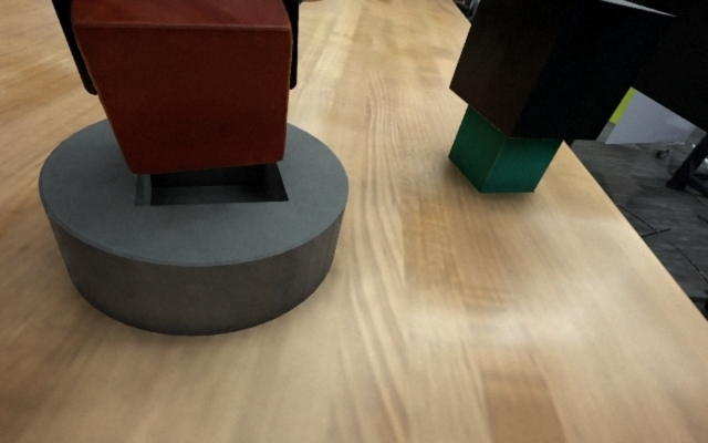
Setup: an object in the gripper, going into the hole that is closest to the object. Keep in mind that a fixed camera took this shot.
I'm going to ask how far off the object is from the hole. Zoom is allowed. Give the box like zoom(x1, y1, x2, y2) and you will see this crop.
zoom(70, 0, 380, 310)
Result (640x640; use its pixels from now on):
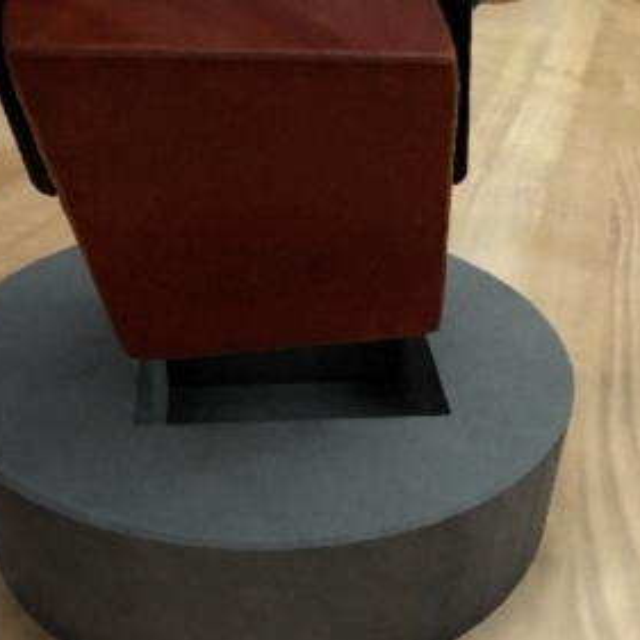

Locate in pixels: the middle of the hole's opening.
(293, 338)

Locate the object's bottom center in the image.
(277, 247)

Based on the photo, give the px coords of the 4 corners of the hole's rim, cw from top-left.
(152, 270), (407, 277), (451, 415), (130, 426)

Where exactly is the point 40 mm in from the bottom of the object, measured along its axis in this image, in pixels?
(244, 27)

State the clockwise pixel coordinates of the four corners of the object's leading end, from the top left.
(120, 163), (390, 157), (442, 336), (125, 367)

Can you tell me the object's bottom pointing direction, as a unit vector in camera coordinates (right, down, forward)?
[-0.20, 0.56, 0.80]

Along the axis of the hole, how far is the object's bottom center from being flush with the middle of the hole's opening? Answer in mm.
16 mm

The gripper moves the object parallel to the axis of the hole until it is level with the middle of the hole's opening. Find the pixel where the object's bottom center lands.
(280, 326)

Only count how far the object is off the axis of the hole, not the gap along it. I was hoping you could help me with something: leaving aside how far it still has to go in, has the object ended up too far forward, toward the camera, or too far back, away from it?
back

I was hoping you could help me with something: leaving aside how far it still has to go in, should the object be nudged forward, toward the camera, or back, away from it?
forward

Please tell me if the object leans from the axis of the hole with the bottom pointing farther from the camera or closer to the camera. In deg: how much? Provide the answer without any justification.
Farther, 16°

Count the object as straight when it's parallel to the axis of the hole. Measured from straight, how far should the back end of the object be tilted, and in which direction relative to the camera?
16°, away from the camera

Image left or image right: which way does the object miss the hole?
Image left

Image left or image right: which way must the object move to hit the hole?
Image right

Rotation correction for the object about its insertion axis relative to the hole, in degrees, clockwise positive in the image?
+3

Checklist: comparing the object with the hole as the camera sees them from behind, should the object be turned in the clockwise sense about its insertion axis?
Yes
